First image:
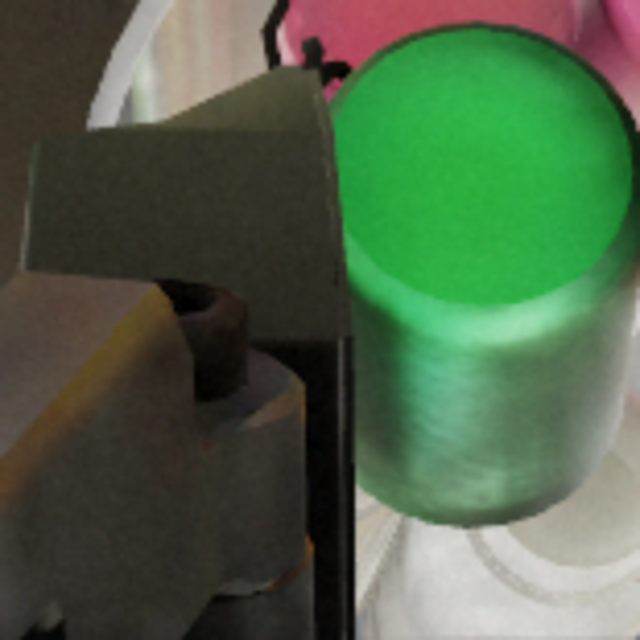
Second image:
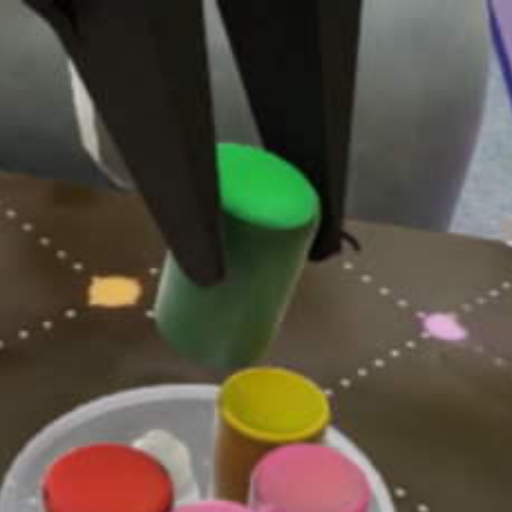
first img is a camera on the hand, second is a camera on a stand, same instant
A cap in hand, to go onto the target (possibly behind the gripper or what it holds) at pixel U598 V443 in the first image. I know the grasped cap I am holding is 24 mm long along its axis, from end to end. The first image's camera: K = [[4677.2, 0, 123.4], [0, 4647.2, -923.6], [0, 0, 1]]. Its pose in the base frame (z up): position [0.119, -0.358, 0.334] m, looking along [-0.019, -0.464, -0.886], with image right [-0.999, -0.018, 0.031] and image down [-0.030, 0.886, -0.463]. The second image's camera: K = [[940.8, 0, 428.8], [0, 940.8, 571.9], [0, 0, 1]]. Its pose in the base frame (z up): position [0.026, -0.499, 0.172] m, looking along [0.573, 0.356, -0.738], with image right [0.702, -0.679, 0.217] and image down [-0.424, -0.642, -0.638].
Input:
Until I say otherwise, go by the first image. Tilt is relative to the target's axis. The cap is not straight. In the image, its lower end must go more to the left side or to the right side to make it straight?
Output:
left
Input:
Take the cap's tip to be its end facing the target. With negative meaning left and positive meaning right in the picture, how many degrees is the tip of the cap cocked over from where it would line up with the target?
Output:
3°
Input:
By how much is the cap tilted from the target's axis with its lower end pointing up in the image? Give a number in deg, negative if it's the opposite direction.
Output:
-12
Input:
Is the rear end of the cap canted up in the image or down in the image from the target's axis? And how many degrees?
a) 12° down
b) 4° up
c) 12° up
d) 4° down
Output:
c
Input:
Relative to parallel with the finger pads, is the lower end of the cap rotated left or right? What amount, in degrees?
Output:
0°
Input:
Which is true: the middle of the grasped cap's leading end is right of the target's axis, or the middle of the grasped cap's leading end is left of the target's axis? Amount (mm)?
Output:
left, 8.9 mm
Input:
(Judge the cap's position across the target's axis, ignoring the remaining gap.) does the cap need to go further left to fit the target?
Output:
no
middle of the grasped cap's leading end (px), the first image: [465, 375]
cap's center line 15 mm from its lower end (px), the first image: [474, 244]
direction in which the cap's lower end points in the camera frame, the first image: [0.03, 0.64, 0.77]
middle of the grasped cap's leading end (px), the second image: [214, 324]
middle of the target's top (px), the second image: [159, 437]
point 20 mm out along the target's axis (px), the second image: [160, 323]
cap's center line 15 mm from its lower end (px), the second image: [241, 240]
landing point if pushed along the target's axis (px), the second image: [209, 416]
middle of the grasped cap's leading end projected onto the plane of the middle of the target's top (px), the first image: [435, 441]
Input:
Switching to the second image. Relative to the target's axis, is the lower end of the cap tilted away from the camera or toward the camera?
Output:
away
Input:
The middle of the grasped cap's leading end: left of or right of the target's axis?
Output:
right
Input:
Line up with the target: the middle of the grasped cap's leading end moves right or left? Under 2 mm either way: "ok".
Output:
left
